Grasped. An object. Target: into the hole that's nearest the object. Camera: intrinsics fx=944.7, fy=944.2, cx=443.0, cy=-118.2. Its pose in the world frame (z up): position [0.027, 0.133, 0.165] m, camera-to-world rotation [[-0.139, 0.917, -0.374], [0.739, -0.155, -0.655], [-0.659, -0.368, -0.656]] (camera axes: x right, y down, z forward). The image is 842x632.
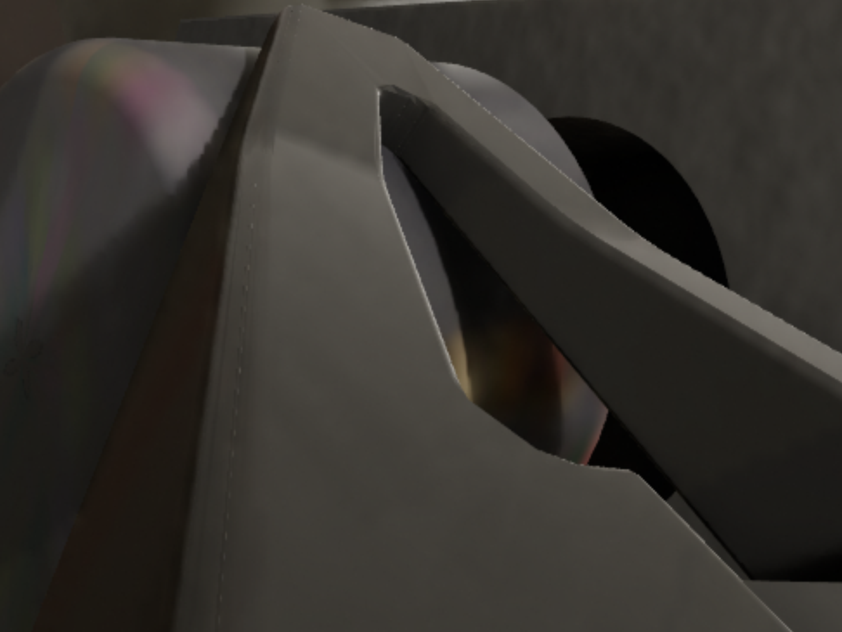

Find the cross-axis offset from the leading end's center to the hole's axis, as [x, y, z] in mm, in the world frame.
[0.7, -2.9, 0.0]
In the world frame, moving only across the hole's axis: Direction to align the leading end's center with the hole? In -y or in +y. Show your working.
Move down in the image ≈ 0.6 mm, along [1.00, 0.03, 0.00]
Move away from the camera ≈ 2.9 mm, along [0.03, -1.00, 0.00]
y: 0.6 × 0.03 + 2.9 × -1.0 = -2.9 mm
Final answer: -y
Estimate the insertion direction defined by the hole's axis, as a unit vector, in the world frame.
[0.00, 0.00, -1.00]
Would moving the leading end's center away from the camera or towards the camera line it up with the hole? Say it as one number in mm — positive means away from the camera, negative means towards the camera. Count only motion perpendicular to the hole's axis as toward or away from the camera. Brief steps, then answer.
Leading end at [424, 286], hole at [554, 307]
Gap along the axis ≈ 31.5 mm
Pushed straight in, it lands at [571, 305]
Its miss has a component of 16.8 px towards the camera
Scale that way ≈ 5.74 px/mm
Offset = 16.8 / 5.74 = 2.9 mm
Final answer: 2.9
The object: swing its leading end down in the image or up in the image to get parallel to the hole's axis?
down
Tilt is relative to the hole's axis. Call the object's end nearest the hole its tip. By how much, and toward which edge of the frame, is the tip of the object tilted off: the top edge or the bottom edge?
11° toward the top edge
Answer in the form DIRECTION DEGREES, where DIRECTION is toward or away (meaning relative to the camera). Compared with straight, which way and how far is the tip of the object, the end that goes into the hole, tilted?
away 2
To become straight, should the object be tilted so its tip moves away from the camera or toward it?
It should be tilted so its tip moves toward the camera.
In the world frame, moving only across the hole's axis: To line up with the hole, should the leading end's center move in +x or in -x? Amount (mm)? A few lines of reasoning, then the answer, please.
Move down in the image ≈ 0.6 mm, along [1.00, 0.03, 0.00]
Move away from the camera ≈ 2.9 mm, along [0.03, -1.00, 0.00]
x: 0.6 × 1.0 + 2.9 × 0.03 = 0.7 mm
Final answer: 0.7 mm +x
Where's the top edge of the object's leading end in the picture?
[424, 62]
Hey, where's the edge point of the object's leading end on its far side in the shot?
[277, 269]
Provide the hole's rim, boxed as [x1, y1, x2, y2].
[415, 116, 732, 537]
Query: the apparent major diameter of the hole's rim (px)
421
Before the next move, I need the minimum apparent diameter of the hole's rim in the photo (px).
315
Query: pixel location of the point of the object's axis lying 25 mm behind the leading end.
[264, 314]
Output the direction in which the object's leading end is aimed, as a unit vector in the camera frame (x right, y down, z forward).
[0.64, 0.20, 0.74]
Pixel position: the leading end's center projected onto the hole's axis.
[406, 289]
